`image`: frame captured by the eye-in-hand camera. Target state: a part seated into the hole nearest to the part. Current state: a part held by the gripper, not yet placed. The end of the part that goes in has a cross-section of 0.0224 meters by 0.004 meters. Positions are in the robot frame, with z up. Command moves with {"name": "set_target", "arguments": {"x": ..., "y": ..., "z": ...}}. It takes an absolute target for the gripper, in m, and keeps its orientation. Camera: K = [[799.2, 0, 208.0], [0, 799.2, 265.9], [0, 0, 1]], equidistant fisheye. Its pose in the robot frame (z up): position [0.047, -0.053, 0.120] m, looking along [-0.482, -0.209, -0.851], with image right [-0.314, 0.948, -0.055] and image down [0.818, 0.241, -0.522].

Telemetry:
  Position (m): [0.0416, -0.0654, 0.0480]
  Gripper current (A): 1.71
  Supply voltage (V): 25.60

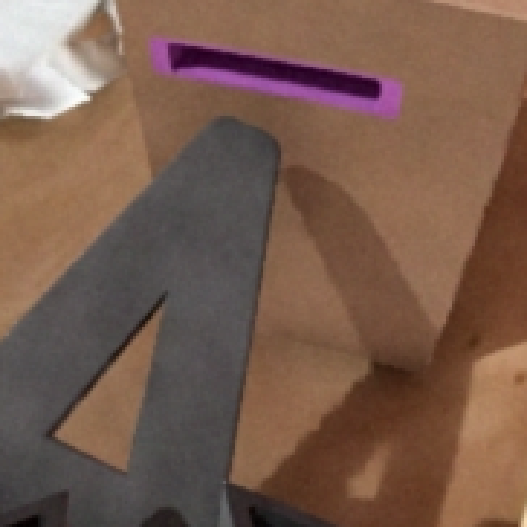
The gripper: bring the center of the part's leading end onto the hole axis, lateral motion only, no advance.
{"name": "set_target", "arguments": {"x": 0.0416, "y": -0.0642, "z": 0.0526}}

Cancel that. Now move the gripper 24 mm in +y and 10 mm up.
{"name": "set_target", "arguments": {"x": 0.0416, "y": -0.0414, "z": 0.0580}}
